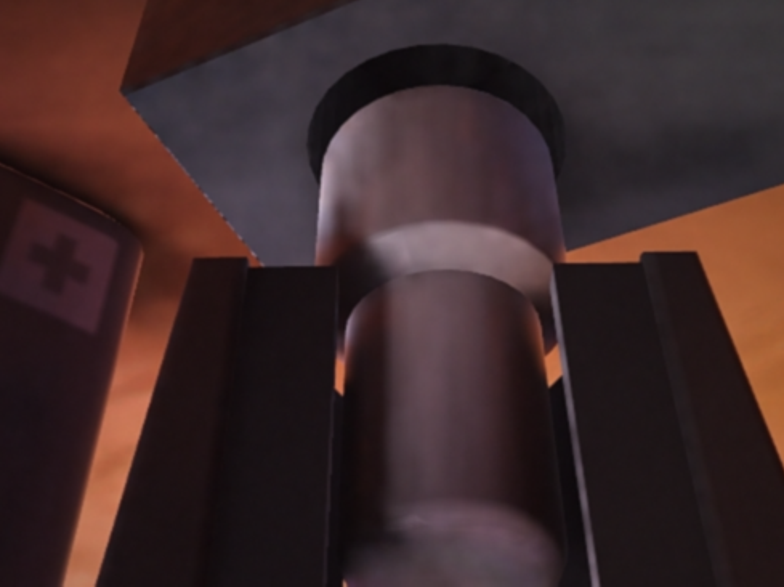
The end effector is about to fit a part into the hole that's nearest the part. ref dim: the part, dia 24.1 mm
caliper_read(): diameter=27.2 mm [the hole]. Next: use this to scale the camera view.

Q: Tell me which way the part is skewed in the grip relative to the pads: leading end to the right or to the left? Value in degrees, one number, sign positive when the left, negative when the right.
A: 0
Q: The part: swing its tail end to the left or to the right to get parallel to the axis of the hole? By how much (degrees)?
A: 1° left
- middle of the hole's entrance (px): [436, 150]
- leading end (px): [436, 172]
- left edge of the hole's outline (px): [307, 153]
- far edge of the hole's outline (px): [438, 241]
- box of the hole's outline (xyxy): [308, 44, 566, 240]
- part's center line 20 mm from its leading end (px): [442, 317]
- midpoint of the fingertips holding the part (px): [444, 363]
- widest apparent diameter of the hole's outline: 258 px
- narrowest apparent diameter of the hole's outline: 196 px
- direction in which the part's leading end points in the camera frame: [-0.01, -0.69, 0.72]
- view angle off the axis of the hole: 41°
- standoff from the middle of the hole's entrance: 1.4 mm
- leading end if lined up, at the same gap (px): [436, 159]
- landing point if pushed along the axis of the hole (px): [436, 163]
